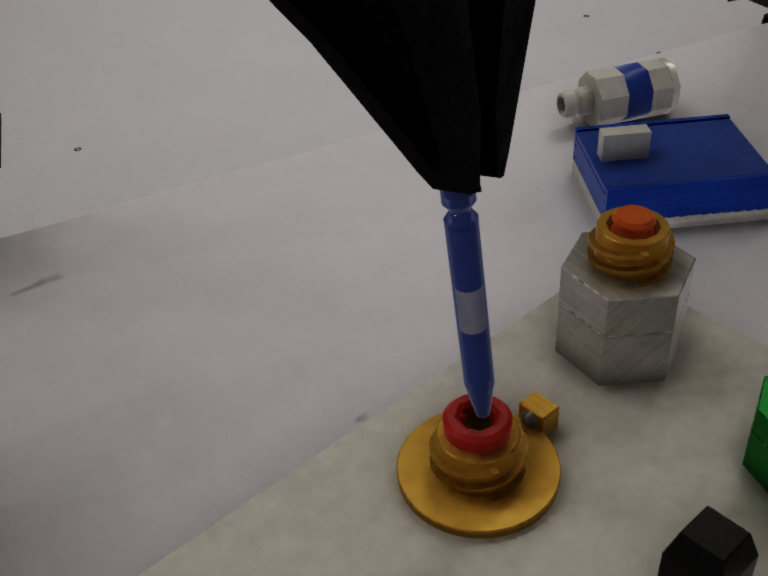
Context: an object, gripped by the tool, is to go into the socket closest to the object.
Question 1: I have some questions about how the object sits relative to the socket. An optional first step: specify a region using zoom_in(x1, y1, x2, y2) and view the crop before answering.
zoom_in(410, 290, 560, 440)
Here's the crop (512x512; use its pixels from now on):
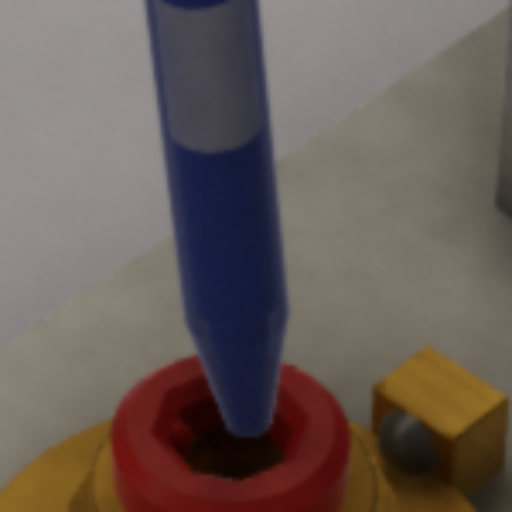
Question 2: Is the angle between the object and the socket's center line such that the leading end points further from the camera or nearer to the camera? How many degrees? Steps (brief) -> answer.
If it were straight, the object would be seen about 45° from end-on
It's seen about 48° from end-on
Its rear end leans 48 - 45 = 3° further from the camera, so its leading end points nearer to the camera
=> 3° nearer
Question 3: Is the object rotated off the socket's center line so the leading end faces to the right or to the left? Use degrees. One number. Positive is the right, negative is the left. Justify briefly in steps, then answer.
Leading end at (249, 423)
30 mm back along its center line: (212, 99)
If it were straight, that would be at (252, 113)
The difference has a component of 39.8 px to the left
At about 14.62 px/mm, that's 39.8 / 14.62 = 2.7 mm
Its rear end leans asin(2.7 / 30) = 5° that way, so its leading end points to the right
=> 5
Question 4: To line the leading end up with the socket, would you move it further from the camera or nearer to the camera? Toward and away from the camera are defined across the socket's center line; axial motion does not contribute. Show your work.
Leading end at (249, 423), socket at (230, 424)
Gap along the axis ≈ 1.7 mm
Pushed straight in, it lands at (249, 439)
Its miss has a component of 14.2 px nearer to the camera
Scale that way ≈ 9.62 px/mm
Offset = 14.2 / 9.62 = 1.5 mm
=> further
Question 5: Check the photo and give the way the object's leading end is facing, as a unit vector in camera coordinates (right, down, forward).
[0.14, 0.82, 0.55]
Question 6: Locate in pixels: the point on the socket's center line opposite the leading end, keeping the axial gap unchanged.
(230, 408)
